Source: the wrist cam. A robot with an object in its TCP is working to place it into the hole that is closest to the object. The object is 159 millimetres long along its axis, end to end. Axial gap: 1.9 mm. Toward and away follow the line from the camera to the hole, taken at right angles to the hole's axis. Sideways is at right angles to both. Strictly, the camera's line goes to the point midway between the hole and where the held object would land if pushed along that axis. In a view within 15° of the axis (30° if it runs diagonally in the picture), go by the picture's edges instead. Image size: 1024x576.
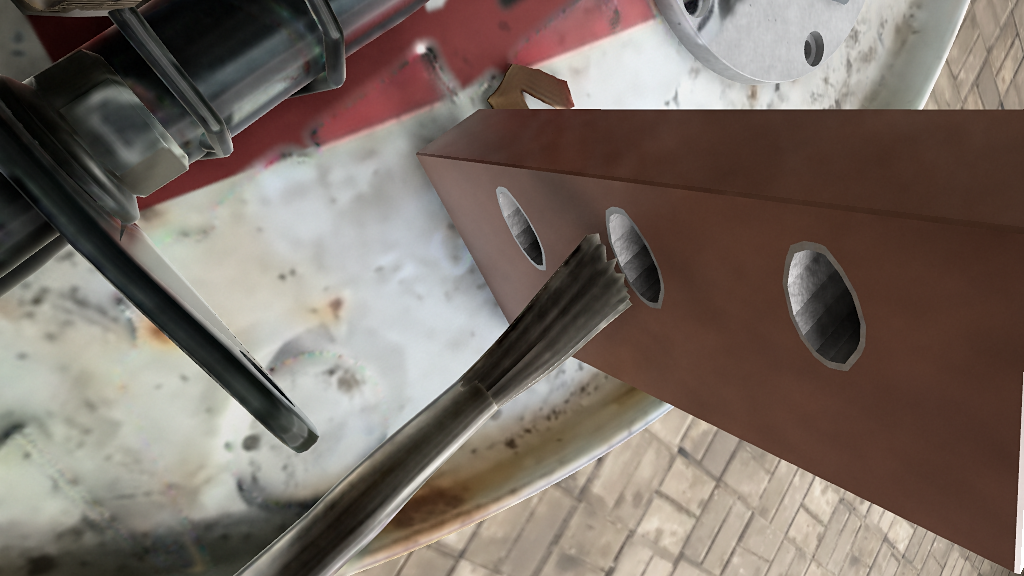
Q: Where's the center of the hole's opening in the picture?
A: (635, 260)
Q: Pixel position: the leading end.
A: (613, 267)
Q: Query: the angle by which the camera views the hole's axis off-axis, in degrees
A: 59.6
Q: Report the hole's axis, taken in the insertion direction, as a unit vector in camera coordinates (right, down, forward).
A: [0.71, -0.61, 0.35]
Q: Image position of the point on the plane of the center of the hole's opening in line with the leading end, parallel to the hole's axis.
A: (620, 260)
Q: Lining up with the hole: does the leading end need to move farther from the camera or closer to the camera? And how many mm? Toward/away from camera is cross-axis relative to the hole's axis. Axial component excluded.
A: 3.7 mm closer
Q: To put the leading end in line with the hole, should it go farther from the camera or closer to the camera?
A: closer
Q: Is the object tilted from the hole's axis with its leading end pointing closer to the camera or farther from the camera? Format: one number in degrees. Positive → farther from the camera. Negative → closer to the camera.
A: 0.0
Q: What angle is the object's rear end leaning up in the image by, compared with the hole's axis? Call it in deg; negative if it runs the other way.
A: 0.6
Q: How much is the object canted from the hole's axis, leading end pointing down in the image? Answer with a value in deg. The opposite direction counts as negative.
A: 0.6
